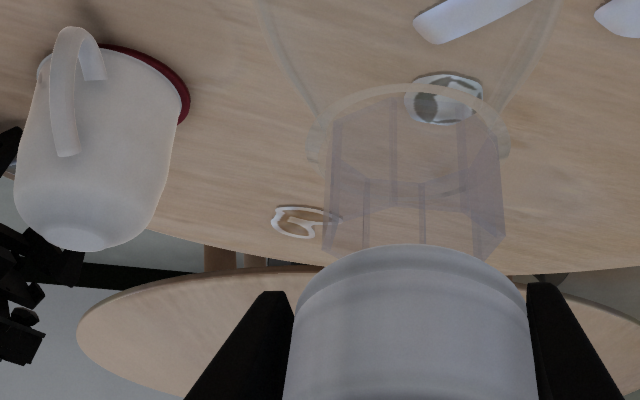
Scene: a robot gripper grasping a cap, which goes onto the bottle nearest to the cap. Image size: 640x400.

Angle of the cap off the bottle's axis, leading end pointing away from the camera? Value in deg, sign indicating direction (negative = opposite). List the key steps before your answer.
If it were straight, the cap would be seen about 71° from end-on
It's seen about 56° from end-on
Its tail end leans 71 - 56 = 15° closer to the camera, so its leading end points farther from the camera
So: 15
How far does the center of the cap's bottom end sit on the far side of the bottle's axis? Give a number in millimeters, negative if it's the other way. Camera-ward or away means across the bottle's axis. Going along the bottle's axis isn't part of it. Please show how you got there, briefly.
Leading end at (409, 306), bottle at (409, 243)
Gap along the axis ≈ 9.1 mm
Pushed straight on, it lands at (409, 248)
Its miss has a component of 4.9 px farther from the camera
Scale that way ≈ 2.7 px/mm
Offset = 4.9 / 2.7 = 1.8 mm
So: 1.8
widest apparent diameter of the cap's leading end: 221 px
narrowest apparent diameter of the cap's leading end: 125 px
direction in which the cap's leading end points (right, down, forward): [0.09, -0.73, 0.68]
